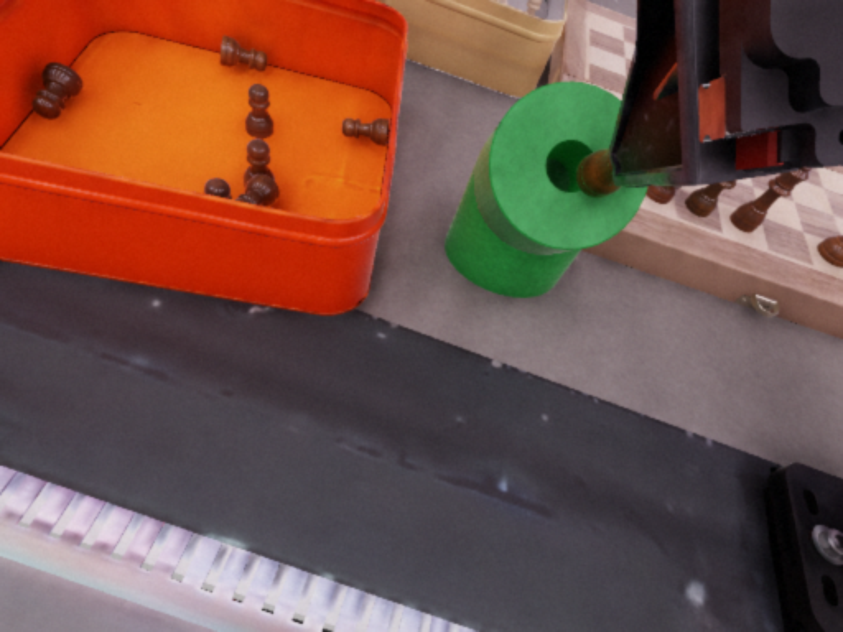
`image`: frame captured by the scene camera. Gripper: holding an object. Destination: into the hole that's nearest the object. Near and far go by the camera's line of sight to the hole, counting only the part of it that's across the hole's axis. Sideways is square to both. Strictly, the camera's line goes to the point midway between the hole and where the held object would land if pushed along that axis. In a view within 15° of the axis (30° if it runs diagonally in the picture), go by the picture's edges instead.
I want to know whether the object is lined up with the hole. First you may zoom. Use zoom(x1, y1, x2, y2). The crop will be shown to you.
zoom(490, 110, 660, 280)
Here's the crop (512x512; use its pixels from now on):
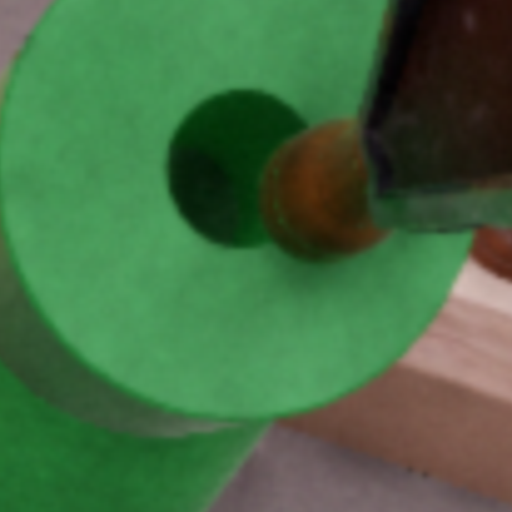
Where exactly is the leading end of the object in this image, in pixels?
(320, 198)
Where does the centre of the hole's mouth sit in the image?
(242, 169)
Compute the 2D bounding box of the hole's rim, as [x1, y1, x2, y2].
[166, 89, 318, 248]
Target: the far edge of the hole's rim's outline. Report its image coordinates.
(310, 131)
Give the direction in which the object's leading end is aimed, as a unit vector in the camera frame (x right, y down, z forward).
[-0.07, -0.06, 1.00]
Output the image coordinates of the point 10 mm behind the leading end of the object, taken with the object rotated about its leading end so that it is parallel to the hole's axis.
(352, 182)
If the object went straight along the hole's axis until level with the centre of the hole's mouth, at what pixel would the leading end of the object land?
(314, 201)
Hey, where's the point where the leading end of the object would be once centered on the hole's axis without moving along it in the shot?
(247, 165)
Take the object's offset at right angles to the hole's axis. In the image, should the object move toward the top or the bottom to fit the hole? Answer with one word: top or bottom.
top
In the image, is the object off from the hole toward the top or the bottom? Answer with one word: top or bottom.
bottom
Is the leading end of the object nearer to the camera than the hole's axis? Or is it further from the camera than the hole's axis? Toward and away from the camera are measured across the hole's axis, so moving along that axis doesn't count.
further
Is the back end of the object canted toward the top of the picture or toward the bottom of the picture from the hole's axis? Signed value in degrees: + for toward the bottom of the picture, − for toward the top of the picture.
0
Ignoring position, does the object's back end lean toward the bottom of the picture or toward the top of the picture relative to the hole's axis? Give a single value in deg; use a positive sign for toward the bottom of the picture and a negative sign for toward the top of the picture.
0
